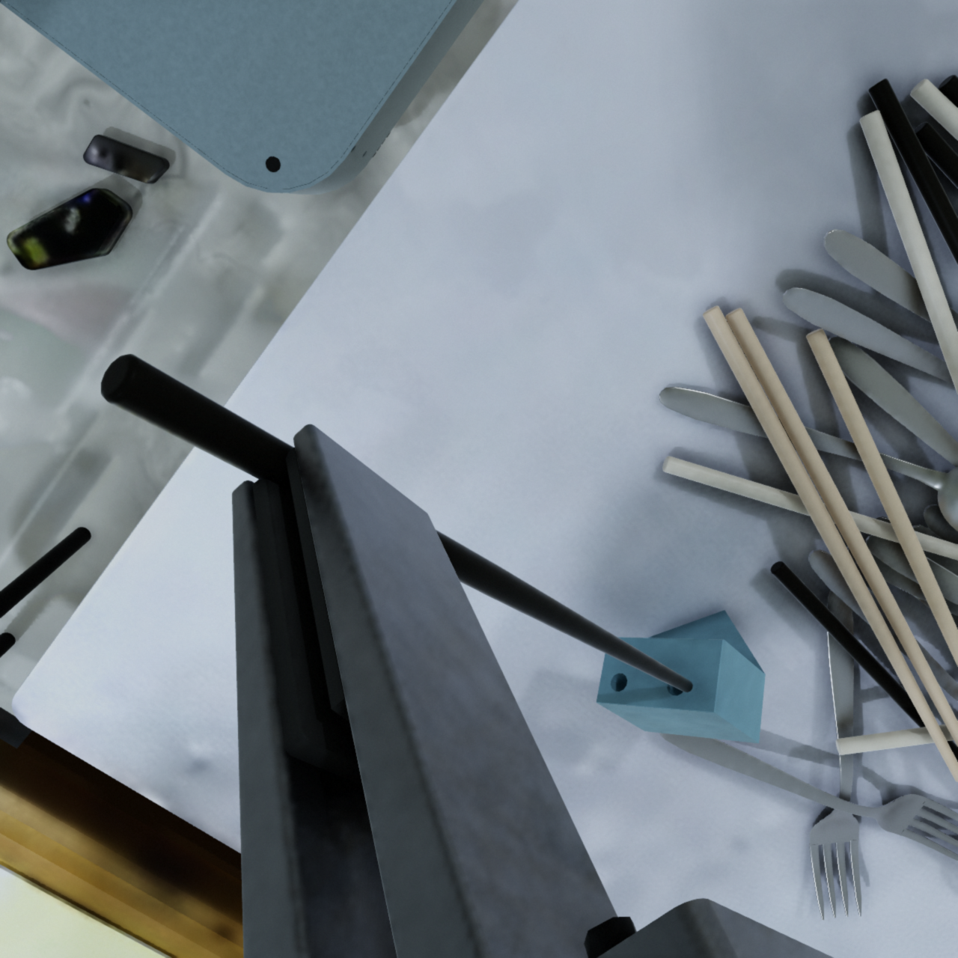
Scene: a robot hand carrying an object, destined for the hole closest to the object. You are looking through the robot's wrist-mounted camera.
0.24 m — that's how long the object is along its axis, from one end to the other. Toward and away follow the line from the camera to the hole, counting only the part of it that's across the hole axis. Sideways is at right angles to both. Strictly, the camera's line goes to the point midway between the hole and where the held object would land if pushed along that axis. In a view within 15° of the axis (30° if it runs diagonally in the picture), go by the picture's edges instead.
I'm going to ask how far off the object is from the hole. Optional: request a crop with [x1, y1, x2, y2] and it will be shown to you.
[630, 630, 730, 730]
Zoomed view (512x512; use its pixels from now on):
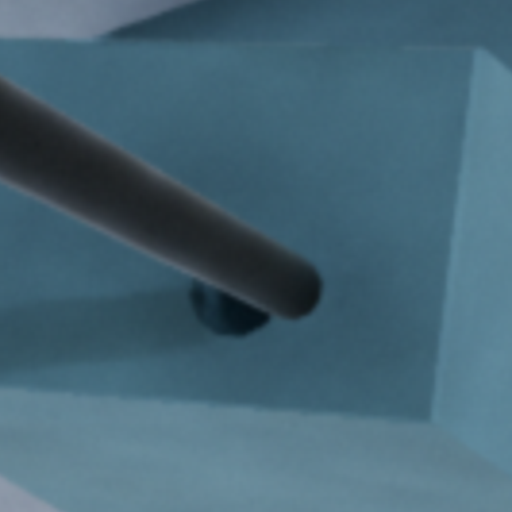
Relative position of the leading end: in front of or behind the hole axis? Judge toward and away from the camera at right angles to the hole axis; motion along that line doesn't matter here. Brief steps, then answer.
Leading end at (294, 289), hole at (236, 287)
Gap along the axis ≈ 3.1 mm
Pushed straight in, it lands at (313, 303)
Its miss has a component of 72.9 px toward the viewer
Scale that way ≈ 12.75 px/mm
Offset = 72.9 / 12.75 = 5.7 mm
Final answer: In front
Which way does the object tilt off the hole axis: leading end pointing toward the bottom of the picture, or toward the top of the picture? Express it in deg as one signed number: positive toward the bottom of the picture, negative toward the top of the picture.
-3
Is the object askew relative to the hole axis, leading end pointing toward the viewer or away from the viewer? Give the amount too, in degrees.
Away, 11°
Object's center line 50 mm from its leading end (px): (36, 149)
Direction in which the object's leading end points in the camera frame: [0.51, 0.37, 0.77]
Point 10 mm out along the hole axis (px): (171, 241)
